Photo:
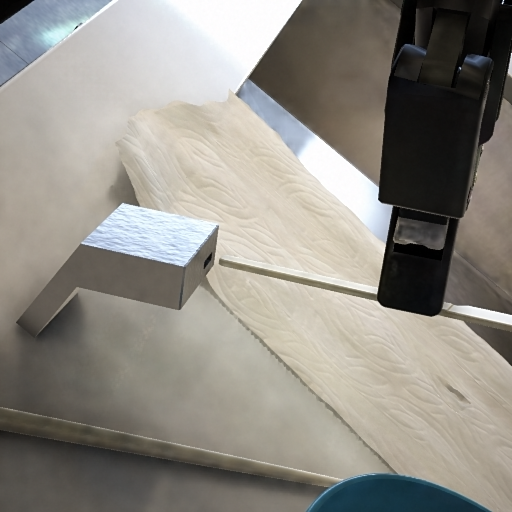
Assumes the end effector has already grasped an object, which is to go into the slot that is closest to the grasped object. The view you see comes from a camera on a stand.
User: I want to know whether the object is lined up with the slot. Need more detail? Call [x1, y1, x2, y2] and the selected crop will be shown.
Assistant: [190, 170, 340, 320]
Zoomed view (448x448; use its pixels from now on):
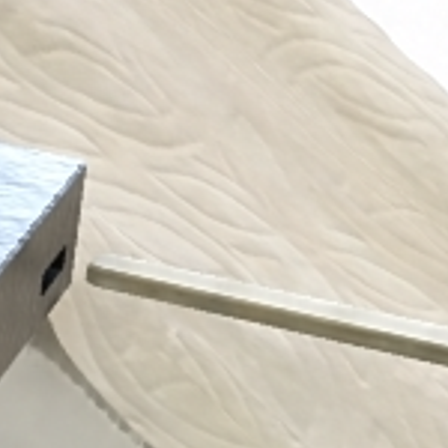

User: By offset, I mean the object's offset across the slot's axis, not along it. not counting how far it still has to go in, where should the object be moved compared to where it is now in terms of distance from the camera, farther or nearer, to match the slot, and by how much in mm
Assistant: nearer, 3.2 mm

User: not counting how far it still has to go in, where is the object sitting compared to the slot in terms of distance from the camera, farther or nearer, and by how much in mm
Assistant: farther, 3.2 mm

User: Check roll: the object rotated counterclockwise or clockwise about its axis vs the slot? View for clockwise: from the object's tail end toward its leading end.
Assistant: Clockwise

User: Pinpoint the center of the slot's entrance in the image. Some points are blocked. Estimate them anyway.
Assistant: (53, 270)

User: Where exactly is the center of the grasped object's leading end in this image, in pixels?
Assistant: (90, 267)

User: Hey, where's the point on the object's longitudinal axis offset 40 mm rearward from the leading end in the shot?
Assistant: (418, 340)

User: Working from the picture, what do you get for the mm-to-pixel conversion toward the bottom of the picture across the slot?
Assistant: 8.5

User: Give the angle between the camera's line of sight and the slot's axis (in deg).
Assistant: 78.2 deg

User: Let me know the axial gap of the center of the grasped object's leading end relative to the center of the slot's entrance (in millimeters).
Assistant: 3.6 mm

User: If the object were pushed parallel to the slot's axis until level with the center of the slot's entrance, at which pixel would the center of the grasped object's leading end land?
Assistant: (61, 260)
